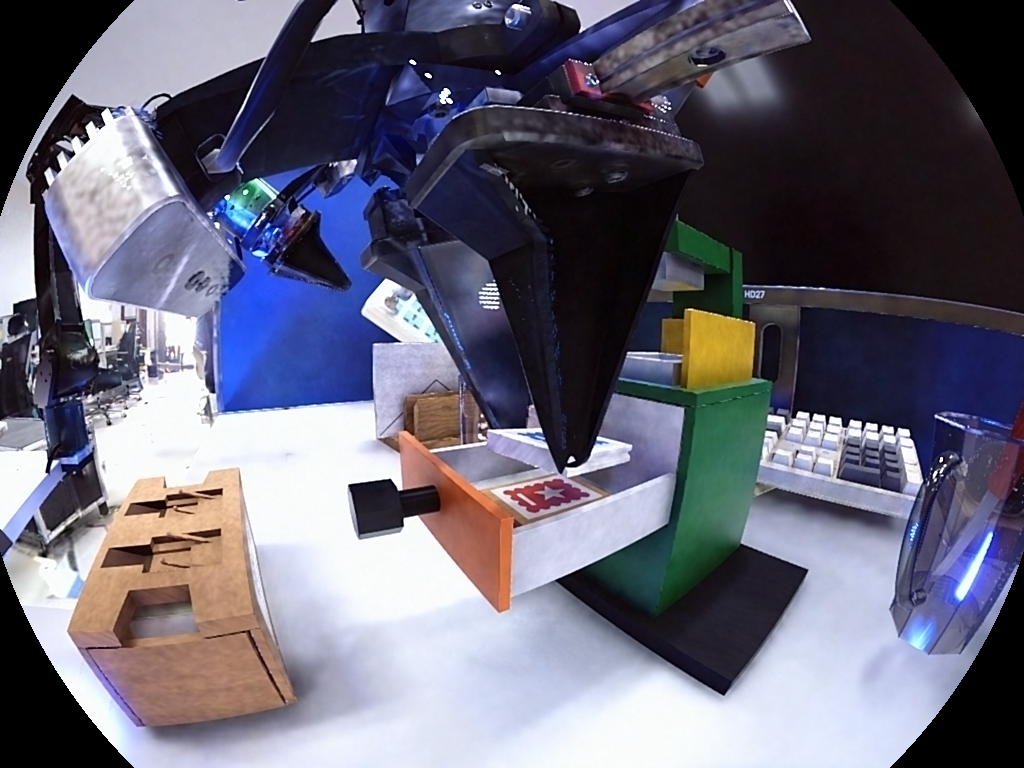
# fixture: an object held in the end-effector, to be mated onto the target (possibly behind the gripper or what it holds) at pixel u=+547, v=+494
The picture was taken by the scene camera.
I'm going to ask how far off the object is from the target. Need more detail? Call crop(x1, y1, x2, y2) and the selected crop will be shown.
crop(390, 320, 710, 640)
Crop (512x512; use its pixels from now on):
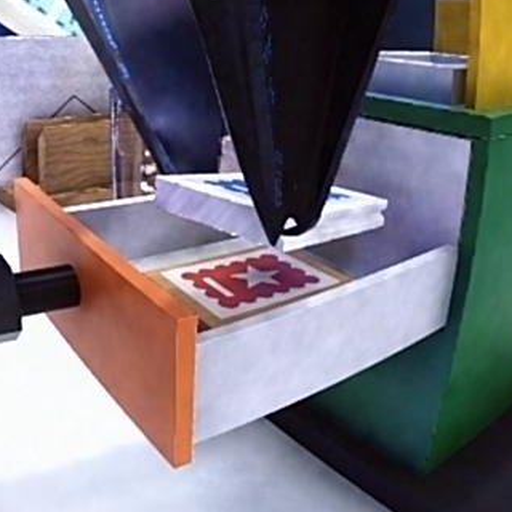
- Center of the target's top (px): [251, 278]
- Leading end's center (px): [275, 218]
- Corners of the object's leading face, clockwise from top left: [151, 205], [269, 195], [383, 226], [283, 252]
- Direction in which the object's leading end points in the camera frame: [-0.15, 0.99, 0.04]
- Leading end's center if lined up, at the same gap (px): [255, 200]
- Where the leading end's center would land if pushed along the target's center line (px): [269, 301]
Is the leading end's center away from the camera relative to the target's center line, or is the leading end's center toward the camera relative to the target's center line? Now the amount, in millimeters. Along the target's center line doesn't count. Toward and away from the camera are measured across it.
Toward, 11 mm
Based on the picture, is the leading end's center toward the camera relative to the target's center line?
Yes
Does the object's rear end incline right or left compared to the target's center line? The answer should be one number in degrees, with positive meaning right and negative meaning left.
6
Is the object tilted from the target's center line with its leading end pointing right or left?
Left
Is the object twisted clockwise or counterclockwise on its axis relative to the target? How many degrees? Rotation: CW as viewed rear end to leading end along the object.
Counterclockwise, 17°
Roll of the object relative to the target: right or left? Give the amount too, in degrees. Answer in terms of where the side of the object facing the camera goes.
Right, 17°
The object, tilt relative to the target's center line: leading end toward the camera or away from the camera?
Toward
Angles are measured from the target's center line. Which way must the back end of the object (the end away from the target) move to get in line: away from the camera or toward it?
Toward it
